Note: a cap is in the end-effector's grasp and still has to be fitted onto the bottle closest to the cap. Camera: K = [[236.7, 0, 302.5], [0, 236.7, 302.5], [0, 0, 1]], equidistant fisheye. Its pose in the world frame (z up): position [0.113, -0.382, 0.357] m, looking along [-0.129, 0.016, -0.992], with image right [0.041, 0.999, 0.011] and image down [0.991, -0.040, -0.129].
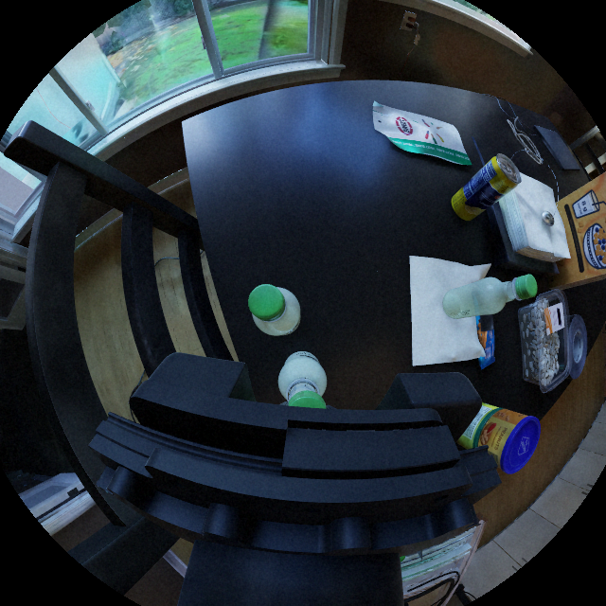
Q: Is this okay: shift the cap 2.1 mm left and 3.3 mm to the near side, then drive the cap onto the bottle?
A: No. Swing the cap's back end 3° to the far side, pivoting on its leading end. Then make that move, and slide it straight on.
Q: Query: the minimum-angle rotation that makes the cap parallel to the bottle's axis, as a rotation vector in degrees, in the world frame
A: [-1, 3, 0]
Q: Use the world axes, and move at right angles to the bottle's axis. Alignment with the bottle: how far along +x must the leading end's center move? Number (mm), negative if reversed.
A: -3.3
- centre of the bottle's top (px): [303, 401]
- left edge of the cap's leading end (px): [287, 409]
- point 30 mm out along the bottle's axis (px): [303, 415]
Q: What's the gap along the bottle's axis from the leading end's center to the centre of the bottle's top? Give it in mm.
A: Unclear from this far: roughly 0 to 13 mm. A closer look would help.
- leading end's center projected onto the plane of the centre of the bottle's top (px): [306, 405]
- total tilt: 3°
